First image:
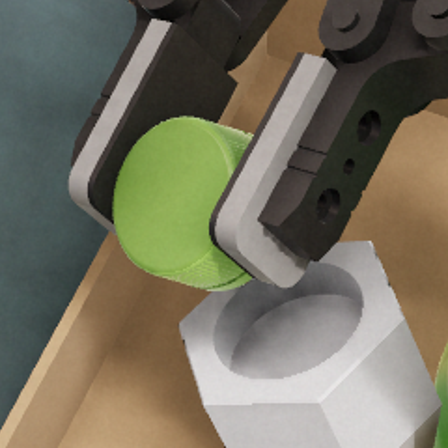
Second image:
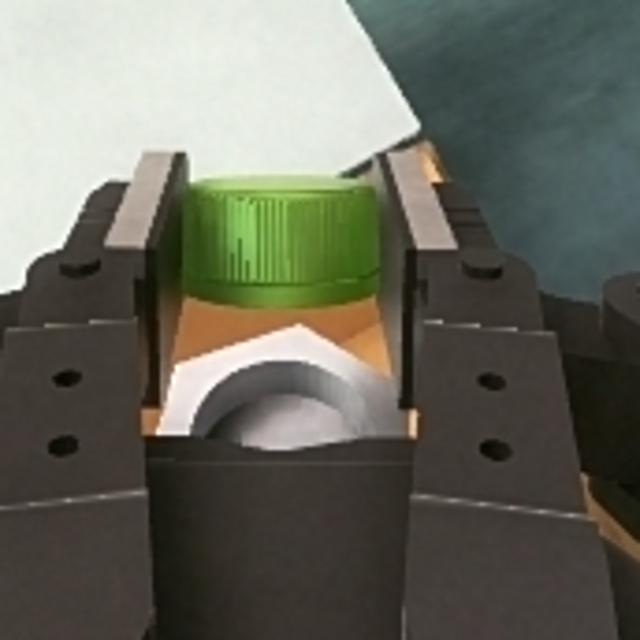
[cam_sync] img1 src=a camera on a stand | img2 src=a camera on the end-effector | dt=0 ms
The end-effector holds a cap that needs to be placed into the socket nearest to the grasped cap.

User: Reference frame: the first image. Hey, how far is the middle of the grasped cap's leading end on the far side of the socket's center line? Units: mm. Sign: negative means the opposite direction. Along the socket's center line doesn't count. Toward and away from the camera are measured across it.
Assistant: -1.0

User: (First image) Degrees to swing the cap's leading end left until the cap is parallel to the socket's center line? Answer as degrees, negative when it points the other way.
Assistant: 28.6

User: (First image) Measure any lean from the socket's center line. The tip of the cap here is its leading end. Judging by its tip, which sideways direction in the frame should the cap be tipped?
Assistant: Left

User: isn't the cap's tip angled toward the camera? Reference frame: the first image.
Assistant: no
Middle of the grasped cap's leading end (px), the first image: [225, 211]
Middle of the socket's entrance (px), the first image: [287, 319]
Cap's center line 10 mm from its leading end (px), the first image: [191, 201]
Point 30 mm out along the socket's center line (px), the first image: [236, 211]
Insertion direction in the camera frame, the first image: [0.32, 0.68, 0.66]
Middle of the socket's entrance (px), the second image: [282, 435]
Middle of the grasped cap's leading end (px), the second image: [280, 287]
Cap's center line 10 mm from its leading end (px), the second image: [280, 220]
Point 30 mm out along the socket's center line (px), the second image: [279, 306]
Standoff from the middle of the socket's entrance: 32.0 mm
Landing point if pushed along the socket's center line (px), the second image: [283, 425]
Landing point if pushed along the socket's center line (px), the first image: [281, 326]

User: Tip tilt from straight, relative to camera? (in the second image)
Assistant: 35.0° toward the camera.

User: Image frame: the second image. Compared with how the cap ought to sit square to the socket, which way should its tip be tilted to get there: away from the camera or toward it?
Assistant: Away from the camera
